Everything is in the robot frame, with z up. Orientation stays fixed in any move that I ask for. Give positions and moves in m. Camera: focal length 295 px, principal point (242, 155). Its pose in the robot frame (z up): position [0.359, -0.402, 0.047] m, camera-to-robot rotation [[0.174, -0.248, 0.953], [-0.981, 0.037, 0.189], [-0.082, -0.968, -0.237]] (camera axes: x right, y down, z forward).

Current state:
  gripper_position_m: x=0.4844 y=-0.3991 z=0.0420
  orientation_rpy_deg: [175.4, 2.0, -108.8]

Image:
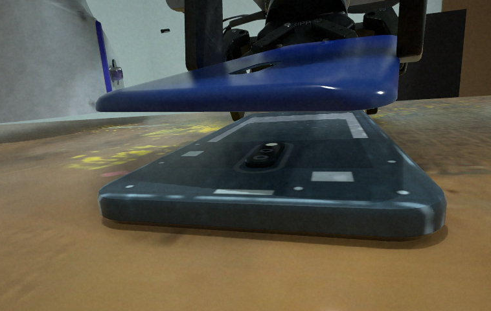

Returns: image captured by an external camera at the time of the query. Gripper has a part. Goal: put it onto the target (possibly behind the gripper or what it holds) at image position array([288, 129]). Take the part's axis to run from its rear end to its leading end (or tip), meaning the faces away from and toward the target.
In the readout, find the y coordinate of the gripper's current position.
-0.3991
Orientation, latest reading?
[175.4, 2.0, -108.8]
